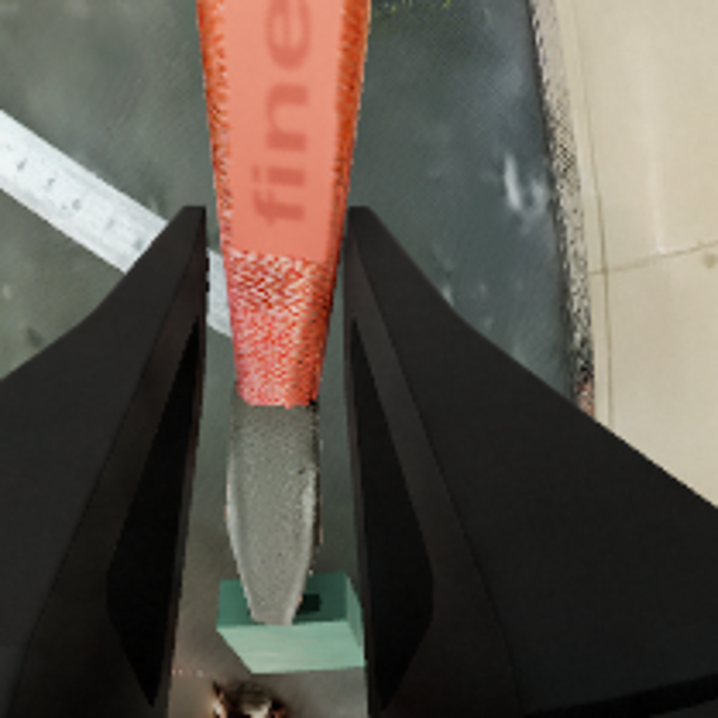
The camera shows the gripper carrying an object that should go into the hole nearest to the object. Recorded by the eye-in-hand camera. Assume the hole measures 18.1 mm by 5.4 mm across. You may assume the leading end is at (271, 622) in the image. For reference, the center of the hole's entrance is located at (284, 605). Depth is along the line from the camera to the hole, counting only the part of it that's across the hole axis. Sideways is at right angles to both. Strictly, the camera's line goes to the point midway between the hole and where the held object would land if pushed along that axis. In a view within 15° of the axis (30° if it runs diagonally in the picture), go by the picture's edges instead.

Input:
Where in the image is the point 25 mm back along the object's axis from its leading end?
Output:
(273, 581)
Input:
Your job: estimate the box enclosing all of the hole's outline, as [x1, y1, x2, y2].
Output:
[247, 593, 321, 616]
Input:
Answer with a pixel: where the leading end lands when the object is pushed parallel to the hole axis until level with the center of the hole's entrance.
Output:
(275, 628)
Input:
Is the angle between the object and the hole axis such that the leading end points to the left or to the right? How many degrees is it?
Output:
12 deg left
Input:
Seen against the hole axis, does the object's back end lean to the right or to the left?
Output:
Right
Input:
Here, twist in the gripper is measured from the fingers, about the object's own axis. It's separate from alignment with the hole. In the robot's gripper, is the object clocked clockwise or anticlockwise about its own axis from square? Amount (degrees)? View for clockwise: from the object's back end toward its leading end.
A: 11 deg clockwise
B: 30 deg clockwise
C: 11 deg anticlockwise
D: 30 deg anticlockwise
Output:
A
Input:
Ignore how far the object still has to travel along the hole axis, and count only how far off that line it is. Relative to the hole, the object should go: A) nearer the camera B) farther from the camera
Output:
B
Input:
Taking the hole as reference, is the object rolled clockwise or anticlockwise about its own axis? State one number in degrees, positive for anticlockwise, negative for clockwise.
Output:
-10
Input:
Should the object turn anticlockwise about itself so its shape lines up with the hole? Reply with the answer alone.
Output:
Yes
